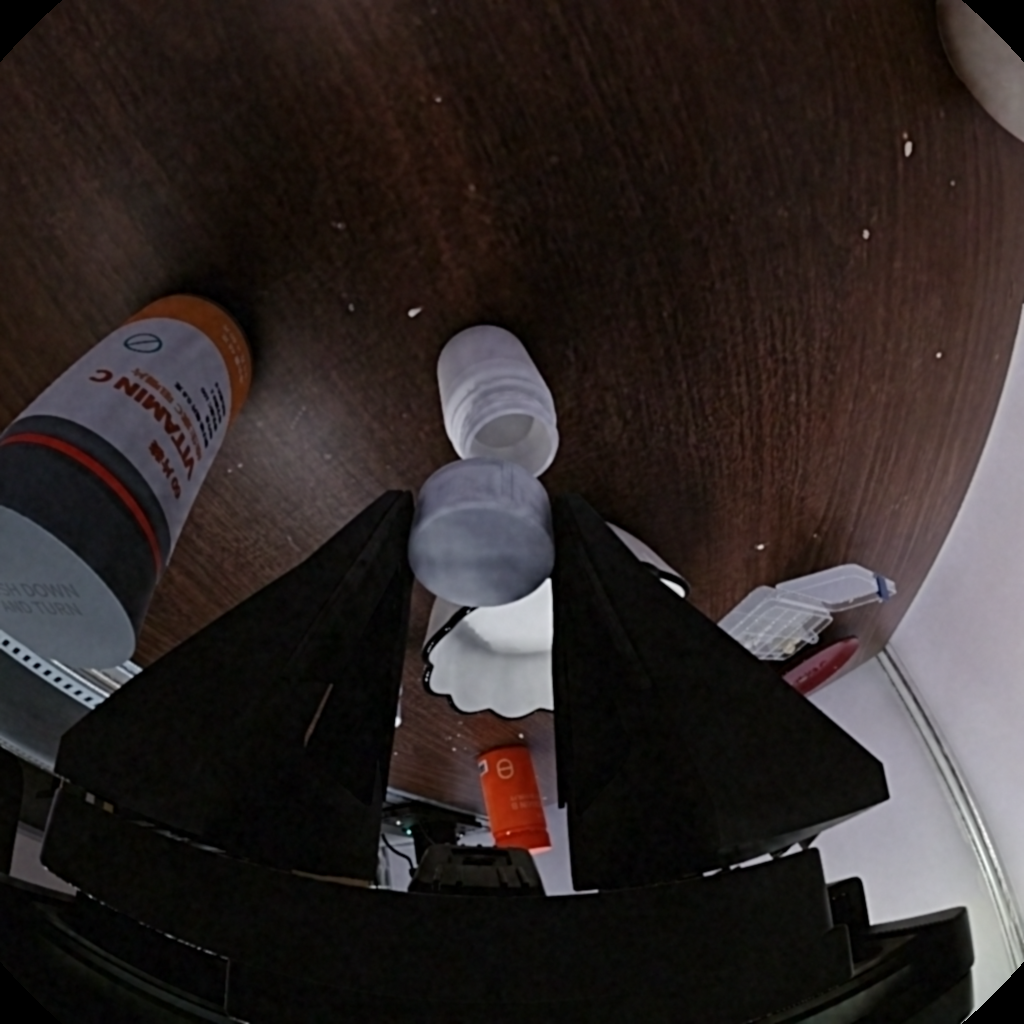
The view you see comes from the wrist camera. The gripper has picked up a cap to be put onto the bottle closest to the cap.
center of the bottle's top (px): (511, 450)
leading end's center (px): (483, 513)
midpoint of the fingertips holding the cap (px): (483, 517)
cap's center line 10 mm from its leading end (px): (481, 544)
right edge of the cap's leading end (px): (549, 501)
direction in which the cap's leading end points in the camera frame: [-0.01, -0.62, 0.78]
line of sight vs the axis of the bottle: 36.2°
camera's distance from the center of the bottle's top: 12.4 cm
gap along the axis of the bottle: 24.4 mm
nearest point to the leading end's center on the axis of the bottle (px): (533, 511)
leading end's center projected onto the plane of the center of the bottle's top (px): (469, 451)
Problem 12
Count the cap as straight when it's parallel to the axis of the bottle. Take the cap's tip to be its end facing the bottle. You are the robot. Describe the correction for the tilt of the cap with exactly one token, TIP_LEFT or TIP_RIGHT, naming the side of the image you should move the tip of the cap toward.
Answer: TIP_LEFT
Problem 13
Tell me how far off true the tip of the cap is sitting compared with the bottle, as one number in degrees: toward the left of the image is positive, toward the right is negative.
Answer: -9.4°
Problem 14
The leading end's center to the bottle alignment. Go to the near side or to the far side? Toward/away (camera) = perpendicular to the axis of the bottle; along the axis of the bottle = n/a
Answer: far side
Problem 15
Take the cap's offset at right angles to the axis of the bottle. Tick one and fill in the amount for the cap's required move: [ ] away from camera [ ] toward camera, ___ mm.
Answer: Away from camera, 3.4 mm
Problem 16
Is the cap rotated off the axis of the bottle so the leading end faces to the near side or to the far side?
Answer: far side
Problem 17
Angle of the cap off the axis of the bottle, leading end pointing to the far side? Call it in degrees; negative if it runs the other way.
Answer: 5.8
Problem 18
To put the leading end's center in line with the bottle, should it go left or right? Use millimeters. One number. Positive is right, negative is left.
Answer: 10.7
